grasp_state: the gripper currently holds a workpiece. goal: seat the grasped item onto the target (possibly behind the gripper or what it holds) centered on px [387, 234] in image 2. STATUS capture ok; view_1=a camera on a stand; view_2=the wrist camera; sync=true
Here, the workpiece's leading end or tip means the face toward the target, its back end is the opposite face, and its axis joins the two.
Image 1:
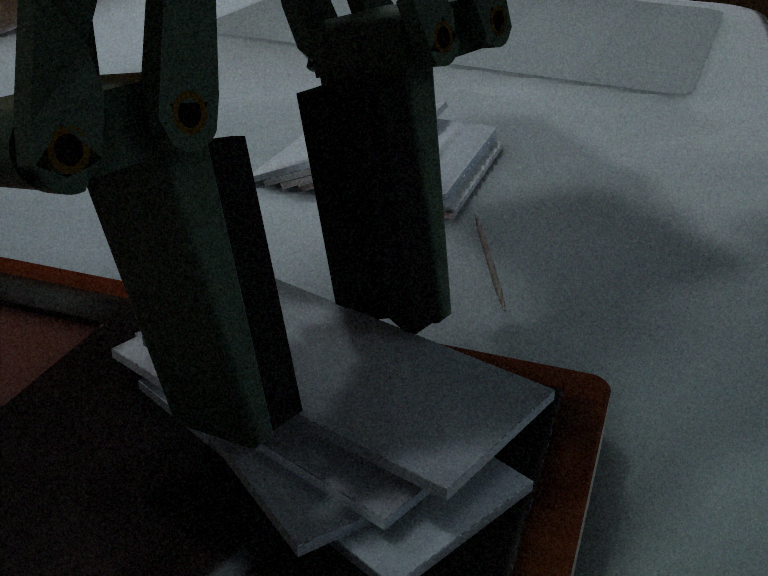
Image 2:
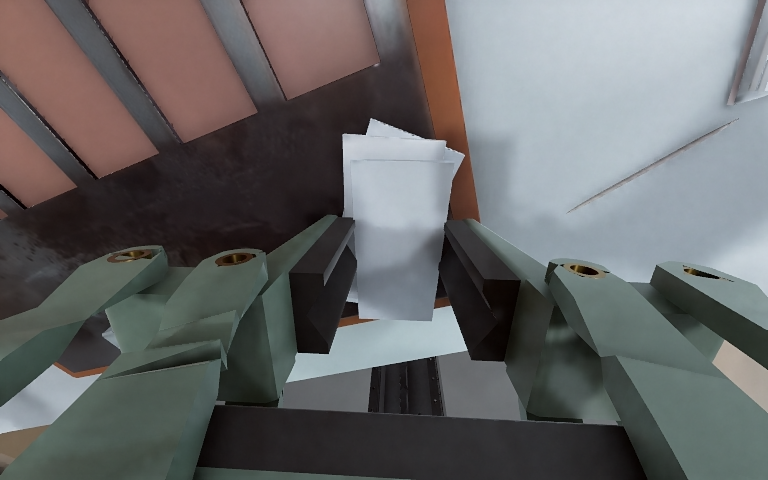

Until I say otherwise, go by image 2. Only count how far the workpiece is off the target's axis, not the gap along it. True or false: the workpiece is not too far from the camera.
False

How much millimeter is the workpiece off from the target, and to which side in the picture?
5 mm to the right

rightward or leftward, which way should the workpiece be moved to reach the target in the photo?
leftward

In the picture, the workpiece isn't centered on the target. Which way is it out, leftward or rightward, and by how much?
Rightward, 5 mm

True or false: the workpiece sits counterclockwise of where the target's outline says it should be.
True.

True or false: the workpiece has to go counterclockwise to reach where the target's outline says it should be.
False.

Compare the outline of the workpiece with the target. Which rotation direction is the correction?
Clockwise
